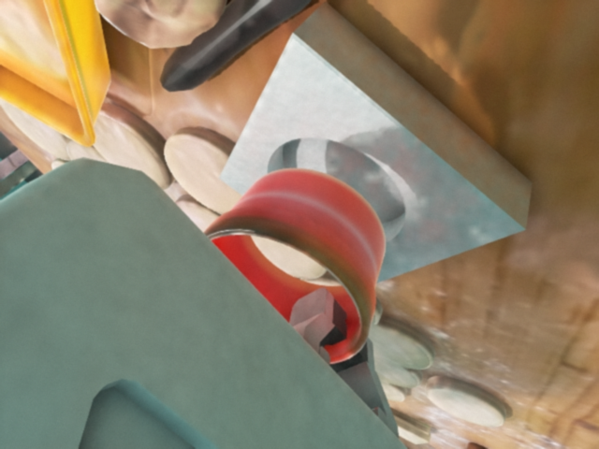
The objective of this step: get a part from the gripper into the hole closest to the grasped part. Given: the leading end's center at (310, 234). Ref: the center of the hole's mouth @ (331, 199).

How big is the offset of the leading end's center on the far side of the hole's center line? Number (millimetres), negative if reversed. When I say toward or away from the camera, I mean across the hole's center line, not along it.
-0.7
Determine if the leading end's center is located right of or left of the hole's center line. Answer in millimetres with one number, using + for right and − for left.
-0.6
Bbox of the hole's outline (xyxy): [267, 138, 405, 247]
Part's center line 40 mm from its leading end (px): (272, 303)
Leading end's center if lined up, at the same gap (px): (310, 235)
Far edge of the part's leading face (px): (287, 274)
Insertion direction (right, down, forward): [0.44, -0.72, 0.53]
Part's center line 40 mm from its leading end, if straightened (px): (265, 312)
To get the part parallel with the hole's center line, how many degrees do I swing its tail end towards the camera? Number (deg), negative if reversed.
-14
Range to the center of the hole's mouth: 17.0 cm
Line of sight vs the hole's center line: 52 degrees
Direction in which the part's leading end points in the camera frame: [0.36, -0.60, 0.72]
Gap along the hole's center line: 23.5 mm
